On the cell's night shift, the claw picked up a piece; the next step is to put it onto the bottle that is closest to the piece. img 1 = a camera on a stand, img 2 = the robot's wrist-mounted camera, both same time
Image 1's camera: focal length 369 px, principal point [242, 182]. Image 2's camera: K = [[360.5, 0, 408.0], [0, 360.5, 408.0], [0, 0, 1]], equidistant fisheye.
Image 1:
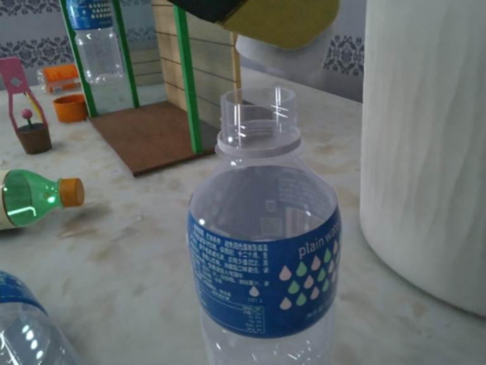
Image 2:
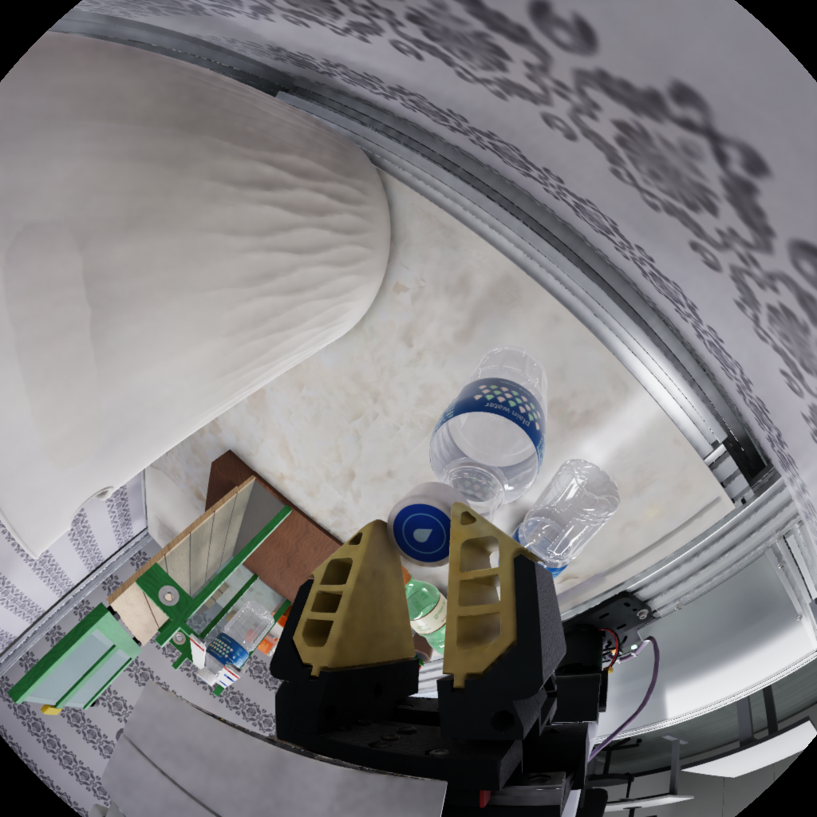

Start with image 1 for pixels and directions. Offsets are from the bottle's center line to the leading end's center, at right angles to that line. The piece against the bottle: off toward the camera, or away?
away

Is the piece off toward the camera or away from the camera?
away from the camera

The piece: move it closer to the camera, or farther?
Closer

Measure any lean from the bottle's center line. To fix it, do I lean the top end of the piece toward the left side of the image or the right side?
Left side

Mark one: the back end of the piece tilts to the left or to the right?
right

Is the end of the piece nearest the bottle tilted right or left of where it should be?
left

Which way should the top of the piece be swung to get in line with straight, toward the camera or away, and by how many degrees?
Away from the camera, 6°

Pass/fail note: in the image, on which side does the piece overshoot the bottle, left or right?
Right
